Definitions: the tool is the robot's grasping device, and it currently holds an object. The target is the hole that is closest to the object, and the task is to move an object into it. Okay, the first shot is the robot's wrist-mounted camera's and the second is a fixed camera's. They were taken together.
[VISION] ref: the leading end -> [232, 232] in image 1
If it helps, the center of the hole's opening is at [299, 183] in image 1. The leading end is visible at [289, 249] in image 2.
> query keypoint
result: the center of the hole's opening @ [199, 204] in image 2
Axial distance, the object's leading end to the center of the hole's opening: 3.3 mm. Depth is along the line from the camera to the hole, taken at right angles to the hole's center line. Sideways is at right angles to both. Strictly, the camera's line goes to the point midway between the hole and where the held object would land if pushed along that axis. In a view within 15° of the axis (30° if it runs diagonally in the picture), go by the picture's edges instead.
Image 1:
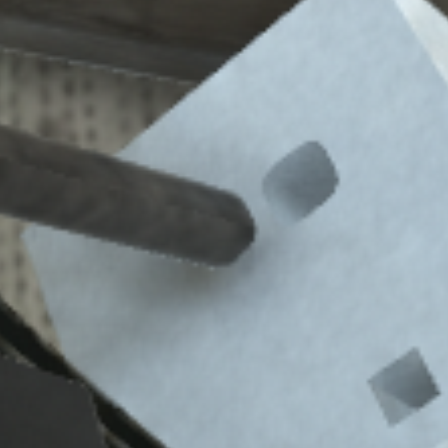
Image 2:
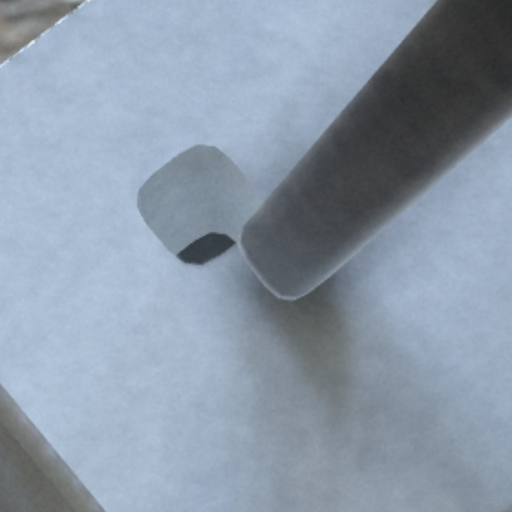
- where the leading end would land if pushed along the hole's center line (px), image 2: [289, 260]

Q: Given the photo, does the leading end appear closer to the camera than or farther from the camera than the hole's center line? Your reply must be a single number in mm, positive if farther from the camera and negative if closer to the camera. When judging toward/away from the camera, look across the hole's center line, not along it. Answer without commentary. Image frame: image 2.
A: -5
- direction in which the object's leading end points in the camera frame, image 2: [-0.27, 0.13, 0.95]

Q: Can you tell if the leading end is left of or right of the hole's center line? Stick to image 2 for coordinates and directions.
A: right

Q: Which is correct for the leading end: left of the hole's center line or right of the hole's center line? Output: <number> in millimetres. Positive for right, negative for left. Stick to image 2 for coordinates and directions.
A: 7
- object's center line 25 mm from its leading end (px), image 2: [361, 176]
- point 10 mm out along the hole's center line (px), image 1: [245, 144]
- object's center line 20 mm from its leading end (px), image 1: [97, 196]
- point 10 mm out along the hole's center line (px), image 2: [193, 165]
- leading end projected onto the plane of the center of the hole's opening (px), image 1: [250, 244]
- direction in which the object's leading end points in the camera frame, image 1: [0.76, 0.19, 0.62]

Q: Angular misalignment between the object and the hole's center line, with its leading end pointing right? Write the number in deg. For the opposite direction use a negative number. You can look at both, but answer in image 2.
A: -11

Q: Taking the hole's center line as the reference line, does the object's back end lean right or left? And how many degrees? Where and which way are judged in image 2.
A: 11° right

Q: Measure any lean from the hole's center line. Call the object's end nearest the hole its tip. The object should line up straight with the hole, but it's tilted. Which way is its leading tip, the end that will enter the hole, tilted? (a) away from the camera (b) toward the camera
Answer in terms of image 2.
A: a

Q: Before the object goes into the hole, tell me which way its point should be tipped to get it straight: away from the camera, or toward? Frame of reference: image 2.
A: Toward

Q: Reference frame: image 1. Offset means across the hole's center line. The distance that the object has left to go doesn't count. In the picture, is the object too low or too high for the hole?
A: It's too low in the picture.

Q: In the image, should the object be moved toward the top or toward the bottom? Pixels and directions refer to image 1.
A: Top
